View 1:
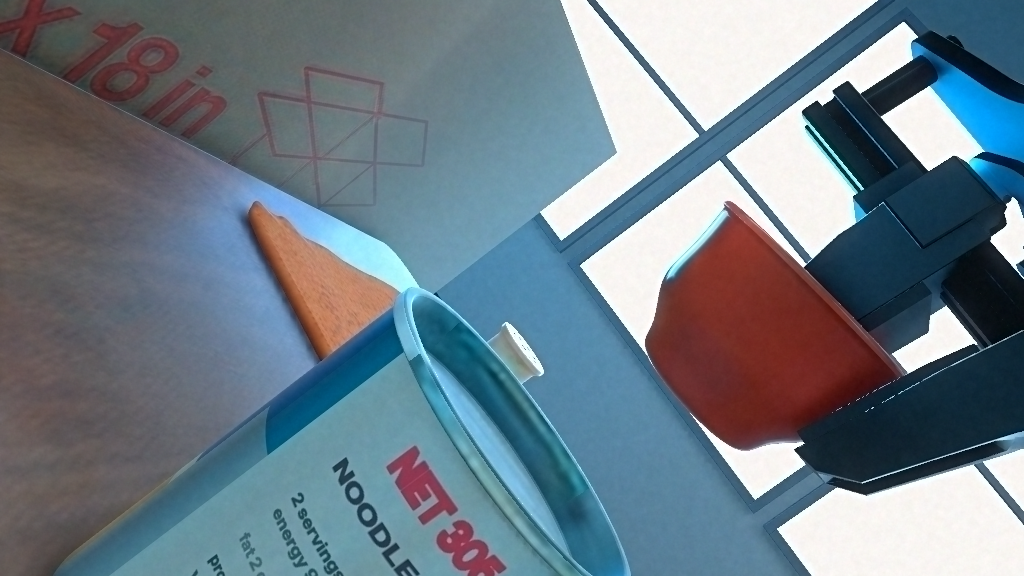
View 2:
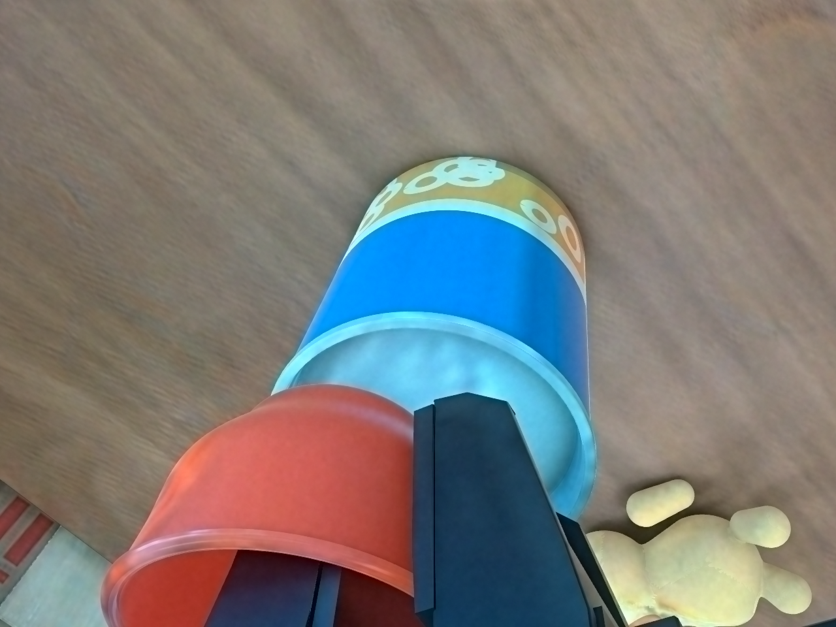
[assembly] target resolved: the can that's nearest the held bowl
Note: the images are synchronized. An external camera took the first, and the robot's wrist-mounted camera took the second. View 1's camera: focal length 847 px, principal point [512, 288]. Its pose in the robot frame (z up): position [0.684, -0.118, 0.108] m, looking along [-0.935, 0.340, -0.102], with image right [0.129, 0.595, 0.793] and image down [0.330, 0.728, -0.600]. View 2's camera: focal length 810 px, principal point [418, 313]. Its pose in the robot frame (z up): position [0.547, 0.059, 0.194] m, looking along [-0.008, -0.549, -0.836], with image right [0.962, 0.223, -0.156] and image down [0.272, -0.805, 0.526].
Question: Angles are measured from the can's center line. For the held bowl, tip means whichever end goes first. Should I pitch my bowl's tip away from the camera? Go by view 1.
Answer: No.
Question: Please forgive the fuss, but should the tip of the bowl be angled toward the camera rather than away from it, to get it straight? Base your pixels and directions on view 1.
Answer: Yes
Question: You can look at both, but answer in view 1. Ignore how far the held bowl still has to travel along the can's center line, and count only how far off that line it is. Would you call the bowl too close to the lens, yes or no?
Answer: No
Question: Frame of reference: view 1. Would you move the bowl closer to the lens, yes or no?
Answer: Yes
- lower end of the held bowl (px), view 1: [690, 398]
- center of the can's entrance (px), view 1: [522, 432]
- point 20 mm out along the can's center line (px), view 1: [614, 364]
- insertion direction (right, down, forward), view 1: [-0.79, 0.60, 0.10]
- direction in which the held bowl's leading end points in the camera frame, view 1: [-0.70, 0.69, 0.21]
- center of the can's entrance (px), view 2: [425, 459]
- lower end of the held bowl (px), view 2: [344, 443]
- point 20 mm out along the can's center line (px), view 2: [408, 539]
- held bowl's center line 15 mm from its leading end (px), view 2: [322, 530]
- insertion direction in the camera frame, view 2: [0.16, -0.53, 0.84]
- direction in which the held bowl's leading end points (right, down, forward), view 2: [0.13, -0.66, 0.74]
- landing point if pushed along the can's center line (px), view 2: [379, 343]
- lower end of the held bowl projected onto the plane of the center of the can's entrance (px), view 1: [581, 476]
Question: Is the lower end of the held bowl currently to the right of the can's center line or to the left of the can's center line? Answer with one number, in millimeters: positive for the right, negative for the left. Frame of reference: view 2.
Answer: -13.9
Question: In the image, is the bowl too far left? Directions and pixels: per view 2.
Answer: Yes
